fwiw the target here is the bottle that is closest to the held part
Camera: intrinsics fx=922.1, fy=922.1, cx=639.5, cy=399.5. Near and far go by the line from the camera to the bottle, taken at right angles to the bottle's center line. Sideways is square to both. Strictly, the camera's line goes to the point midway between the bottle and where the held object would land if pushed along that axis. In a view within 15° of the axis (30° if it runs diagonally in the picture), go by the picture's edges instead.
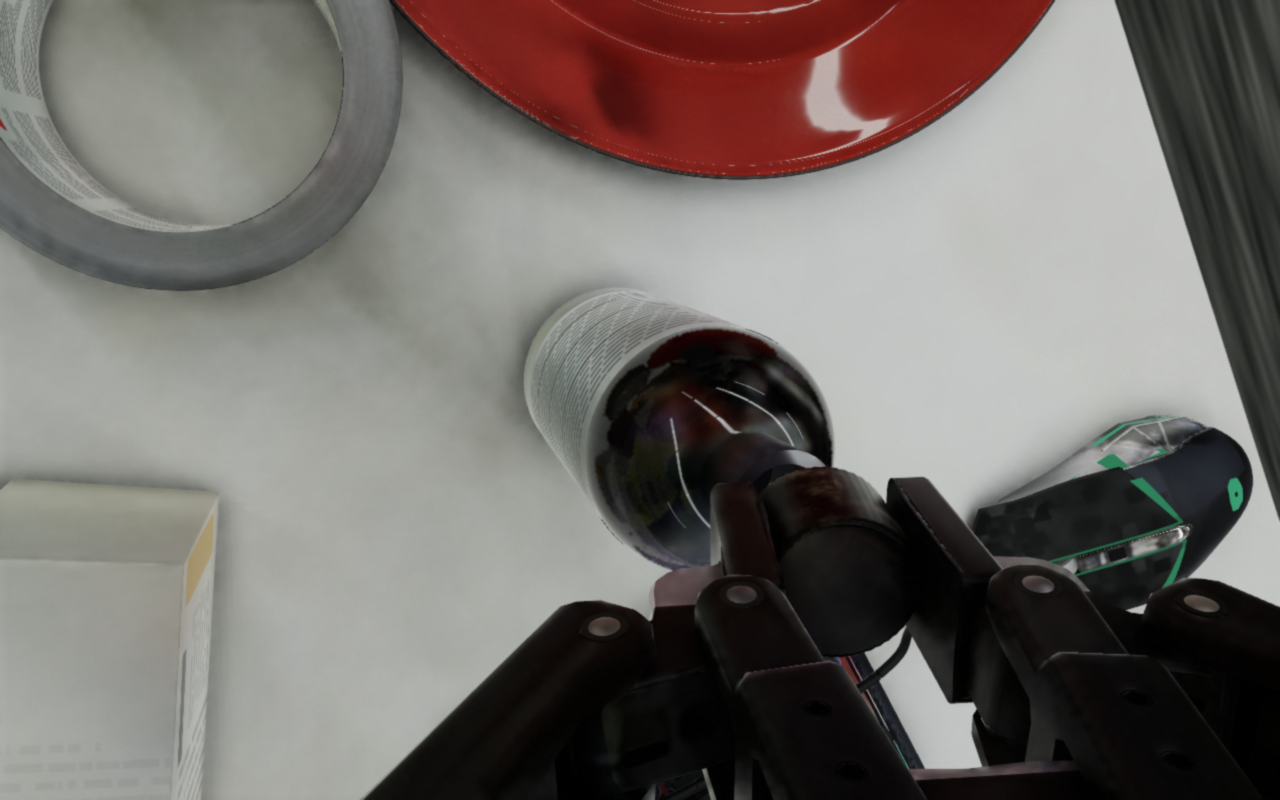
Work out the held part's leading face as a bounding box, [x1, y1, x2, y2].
[741, 465, 889, 596]
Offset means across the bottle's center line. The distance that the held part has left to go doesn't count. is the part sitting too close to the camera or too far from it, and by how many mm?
too far from the camera, 1.6 mm
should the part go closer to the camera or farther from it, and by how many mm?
closer to the camera, 1.6 mm
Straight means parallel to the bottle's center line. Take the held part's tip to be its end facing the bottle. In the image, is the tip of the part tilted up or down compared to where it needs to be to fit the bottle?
up
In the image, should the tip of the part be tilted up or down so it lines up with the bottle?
down
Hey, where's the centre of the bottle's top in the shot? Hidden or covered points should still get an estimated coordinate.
(783, 505)
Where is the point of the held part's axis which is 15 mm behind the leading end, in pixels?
(833, 576)
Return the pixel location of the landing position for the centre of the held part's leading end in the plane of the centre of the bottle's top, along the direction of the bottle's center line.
(788, 511)
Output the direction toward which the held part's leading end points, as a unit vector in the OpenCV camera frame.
[-0.03, -0.35, 0.94]
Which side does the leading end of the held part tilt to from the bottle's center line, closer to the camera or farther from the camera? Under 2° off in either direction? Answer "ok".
farther
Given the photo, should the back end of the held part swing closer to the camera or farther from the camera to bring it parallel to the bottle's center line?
farther
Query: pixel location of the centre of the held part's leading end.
(815, 532)
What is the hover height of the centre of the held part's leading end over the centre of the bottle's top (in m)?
0.0115
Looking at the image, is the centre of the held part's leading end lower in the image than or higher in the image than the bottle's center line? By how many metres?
0.0005 m lower
